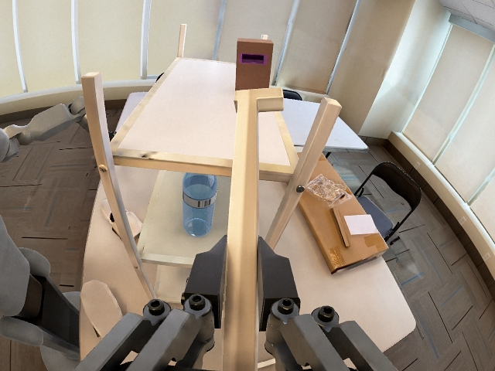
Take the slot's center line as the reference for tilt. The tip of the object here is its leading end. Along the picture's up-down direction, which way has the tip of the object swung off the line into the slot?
Upward
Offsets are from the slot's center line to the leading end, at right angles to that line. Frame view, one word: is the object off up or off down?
up
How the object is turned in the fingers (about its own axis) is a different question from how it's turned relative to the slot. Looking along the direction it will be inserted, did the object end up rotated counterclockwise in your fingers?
Yes
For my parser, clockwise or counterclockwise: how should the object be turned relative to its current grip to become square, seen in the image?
clockwise
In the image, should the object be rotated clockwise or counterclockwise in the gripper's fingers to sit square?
clockwise
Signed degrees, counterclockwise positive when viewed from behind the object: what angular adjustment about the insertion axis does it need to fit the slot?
-10
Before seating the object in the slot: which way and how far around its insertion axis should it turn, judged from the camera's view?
clockwise 10°
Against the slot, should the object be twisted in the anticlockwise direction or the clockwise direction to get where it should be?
clockwise
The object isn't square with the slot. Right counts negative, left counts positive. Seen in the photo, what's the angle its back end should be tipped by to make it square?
-2°
